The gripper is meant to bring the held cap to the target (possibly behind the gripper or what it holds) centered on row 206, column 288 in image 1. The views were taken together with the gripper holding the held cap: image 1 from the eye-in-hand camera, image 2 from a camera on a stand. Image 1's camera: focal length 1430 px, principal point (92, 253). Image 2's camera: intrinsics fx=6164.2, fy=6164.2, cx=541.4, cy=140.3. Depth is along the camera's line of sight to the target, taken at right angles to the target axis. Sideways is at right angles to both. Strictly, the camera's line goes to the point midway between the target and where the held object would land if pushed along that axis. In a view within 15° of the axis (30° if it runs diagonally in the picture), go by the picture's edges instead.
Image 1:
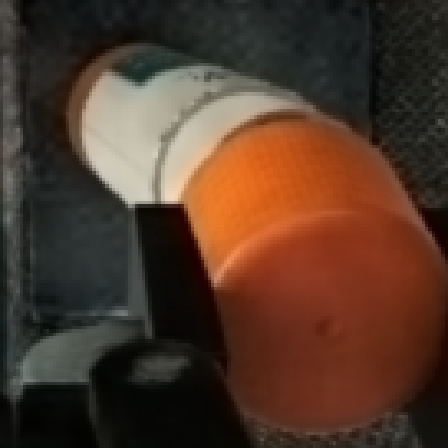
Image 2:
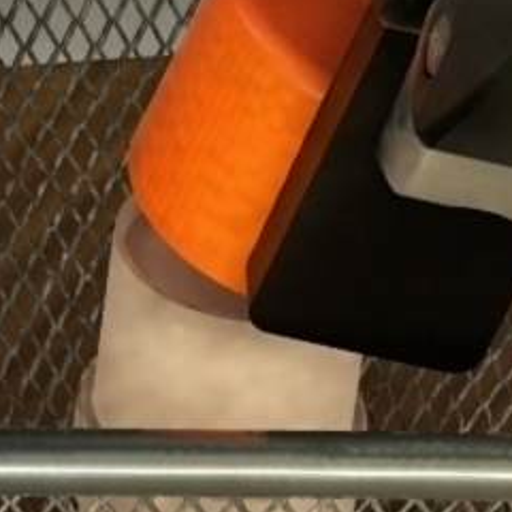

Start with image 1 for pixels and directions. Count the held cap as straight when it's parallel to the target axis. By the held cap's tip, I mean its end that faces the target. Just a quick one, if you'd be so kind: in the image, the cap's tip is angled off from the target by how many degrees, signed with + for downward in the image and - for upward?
-16°
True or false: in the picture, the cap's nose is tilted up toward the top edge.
True
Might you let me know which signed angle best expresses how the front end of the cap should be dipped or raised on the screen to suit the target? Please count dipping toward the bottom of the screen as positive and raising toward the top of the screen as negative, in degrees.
+16°
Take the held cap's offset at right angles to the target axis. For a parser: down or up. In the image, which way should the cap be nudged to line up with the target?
up
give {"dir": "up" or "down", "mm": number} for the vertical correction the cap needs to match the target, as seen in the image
{"dir": "up", "mm": 2.2}
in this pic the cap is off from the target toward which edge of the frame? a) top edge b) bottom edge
b
